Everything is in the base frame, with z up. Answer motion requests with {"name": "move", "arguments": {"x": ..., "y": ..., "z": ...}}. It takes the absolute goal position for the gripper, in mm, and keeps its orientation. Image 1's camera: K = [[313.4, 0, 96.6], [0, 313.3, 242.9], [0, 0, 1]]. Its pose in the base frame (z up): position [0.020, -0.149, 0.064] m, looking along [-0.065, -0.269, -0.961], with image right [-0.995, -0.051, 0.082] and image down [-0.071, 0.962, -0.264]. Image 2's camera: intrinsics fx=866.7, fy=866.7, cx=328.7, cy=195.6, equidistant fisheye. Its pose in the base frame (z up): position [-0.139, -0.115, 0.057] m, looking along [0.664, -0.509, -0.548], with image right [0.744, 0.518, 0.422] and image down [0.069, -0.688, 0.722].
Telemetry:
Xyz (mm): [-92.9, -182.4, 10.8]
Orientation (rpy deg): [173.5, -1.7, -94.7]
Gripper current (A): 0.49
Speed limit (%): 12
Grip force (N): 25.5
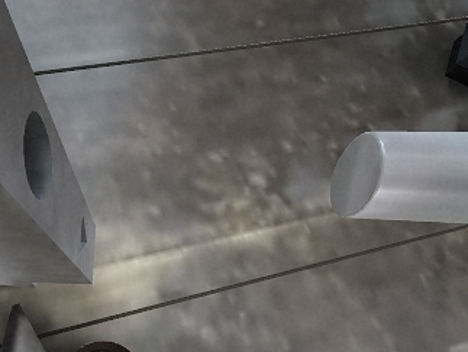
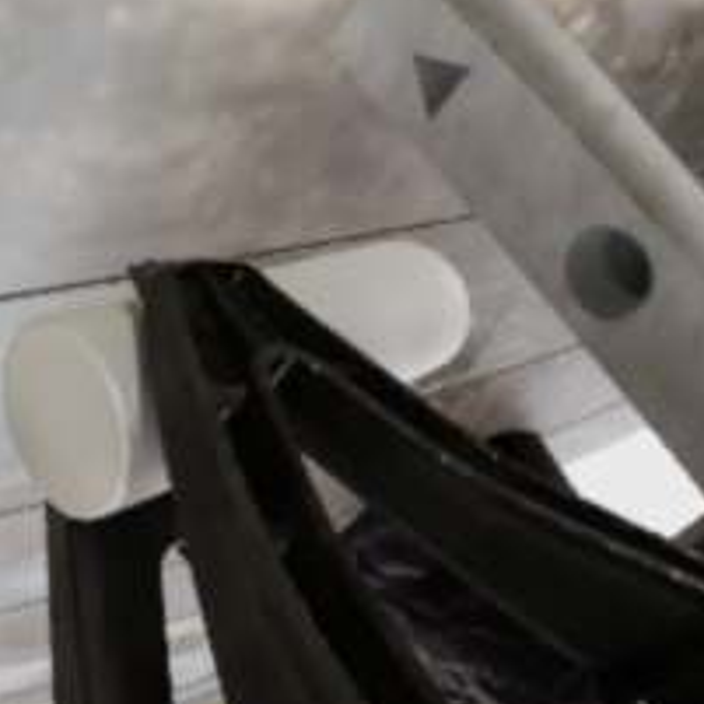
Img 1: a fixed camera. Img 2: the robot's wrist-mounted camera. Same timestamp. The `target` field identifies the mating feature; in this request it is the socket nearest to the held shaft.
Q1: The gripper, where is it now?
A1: [-92.9, -182.4, 10.8]
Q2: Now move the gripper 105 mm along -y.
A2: {"name": "move", "arguments": {"x": -92.9, "y": -287.4, "z": 10.8}}
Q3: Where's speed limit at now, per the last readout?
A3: 12%
